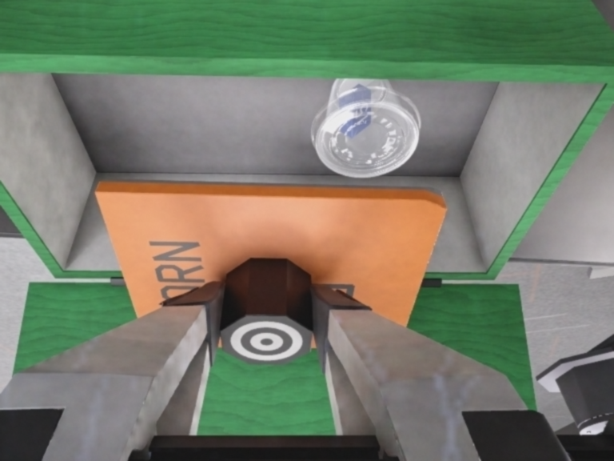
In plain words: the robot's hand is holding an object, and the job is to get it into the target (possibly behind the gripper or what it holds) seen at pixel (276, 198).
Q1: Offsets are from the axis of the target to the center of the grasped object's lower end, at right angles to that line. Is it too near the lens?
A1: No
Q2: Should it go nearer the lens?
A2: Yes
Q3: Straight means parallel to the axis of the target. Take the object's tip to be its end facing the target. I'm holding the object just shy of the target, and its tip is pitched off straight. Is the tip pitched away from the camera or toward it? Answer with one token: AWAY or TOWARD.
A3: AWAY
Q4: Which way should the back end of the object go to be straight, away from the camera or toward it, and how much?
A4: Away from the camera, 8 degrees.
